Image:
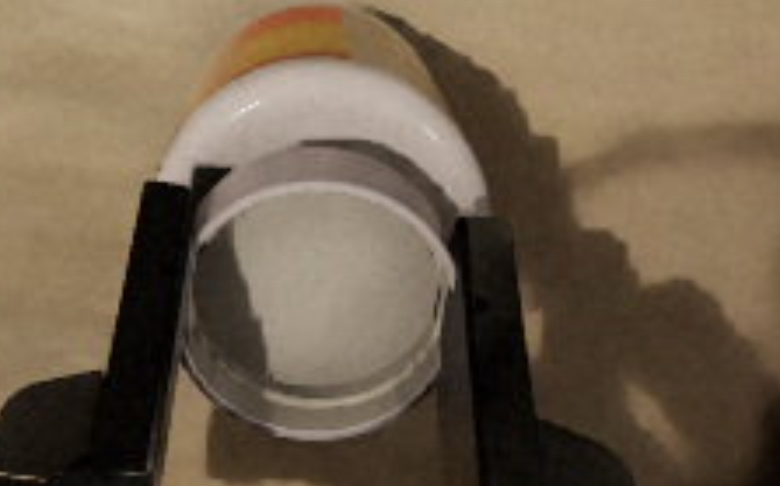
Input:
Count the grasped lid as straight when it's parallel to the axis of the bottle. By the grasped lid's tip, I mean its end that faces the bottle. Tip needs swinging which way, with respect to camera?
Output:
Away from the camera.

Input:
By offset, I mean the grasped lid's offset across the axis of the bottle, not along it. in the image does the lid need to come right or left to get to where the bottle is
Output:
right
